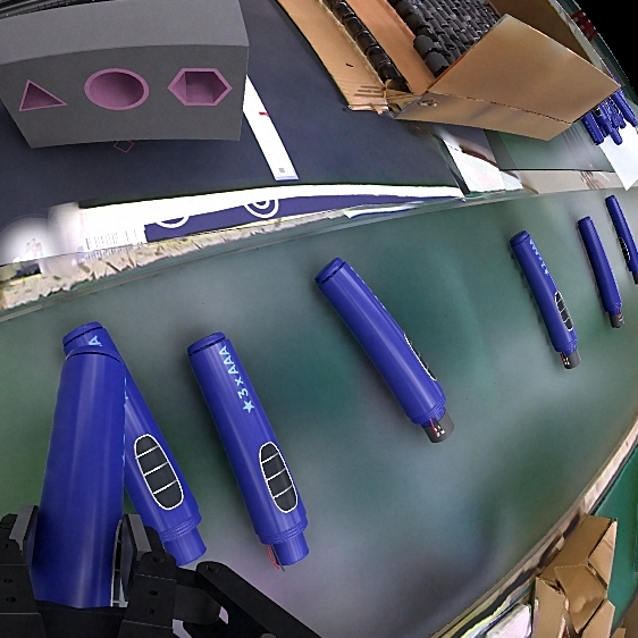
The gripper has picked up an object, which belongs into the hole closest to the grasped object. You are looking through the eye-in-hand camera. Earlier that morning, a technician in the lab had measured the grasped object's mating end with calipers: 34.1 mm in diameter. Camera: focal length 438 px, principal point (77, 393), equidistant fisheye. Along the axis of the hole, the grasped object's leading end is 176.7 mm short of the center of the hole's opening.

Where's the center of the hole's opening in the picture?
(116, 90)

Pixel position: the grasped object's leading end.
(94, 358)

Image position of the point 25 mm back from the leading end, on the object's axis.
(90, 402)

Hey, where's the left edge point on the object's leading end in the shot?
(67, 356)

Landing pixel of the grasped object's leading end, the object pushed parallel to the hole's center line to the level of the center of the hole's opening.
(111, 90)

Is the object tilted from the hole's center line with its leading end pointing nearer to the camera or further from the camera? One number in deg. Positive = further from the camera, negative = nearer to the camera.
23.1

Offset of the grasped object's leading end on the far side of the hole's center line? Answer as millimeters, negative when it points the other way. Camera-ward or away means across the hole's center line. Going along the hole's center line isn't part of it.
0.2

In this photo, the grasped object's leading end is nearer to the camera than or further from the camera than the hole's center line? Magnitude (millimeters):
0.2 mm further

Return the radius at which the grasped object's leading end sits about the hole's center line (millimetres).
3.2
